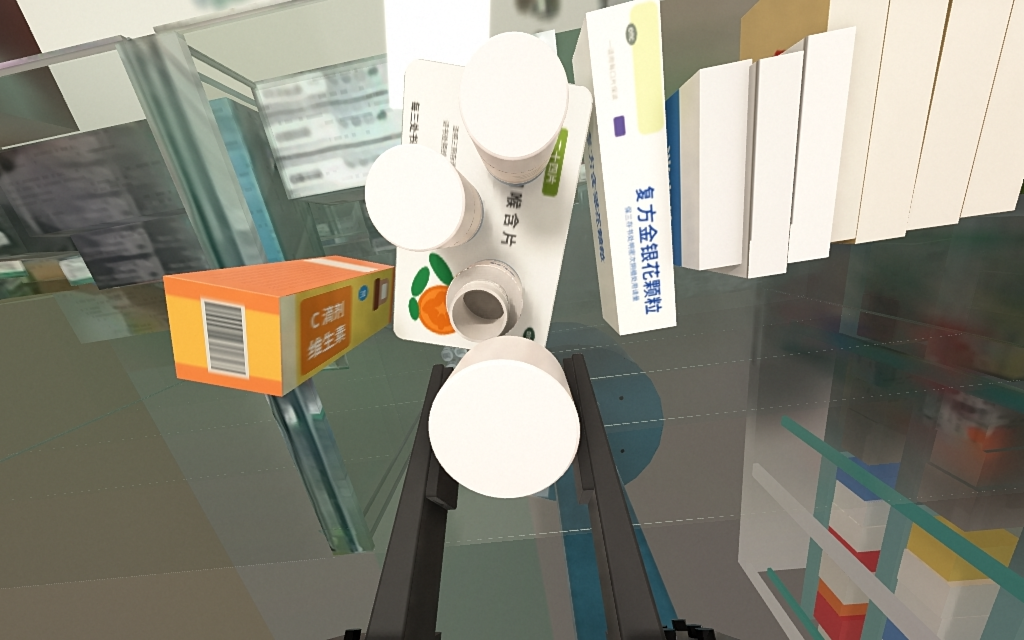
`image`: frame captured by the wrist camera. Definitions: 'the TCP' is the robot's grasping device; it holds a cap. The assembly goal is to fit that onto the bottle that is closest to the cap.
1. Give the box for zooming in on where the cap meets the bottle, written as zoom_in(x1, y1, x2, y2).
zoom_in(340, 230, 630, 520)
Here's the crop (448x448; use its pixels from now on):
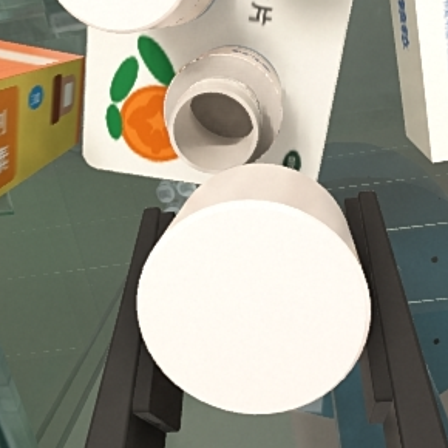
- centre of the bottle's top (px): [213, 132]
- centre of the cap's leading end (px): [261, 249]
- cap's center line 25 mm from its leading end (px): [252, 310]
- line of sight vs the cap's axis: 24°
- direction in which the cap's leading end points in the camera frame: [0.05, -0.19, 0.98]
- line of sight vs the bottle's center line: 17°
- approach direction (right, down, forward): [0.03, -0.28, 0.96]
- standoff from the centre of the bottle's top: 35.6 mm
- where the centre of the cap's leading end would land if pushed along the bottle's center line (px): [265, 189]
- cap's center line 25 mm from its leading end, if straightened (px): [256, 321]
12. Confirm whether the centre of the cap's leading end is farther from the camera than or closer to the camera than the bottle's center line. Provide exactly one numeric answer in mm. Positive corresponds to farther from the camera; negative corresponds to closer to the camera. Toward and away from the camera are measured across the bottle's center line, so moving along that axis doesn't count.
13.5
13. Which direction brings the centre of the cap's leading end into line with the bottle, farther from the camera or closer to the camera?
closer
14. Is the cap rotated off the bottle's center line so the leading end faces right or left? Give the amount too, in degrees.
right, 3°
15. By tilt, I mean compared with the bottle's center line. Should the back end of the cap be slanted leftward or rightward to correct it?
It should be slanted rightward.
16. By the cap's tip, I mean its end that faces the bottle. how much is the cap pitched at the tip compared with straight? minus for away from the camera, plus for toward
-5°
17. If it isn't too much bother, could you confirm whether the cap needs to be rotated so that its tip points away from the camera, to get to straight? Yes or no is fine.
No
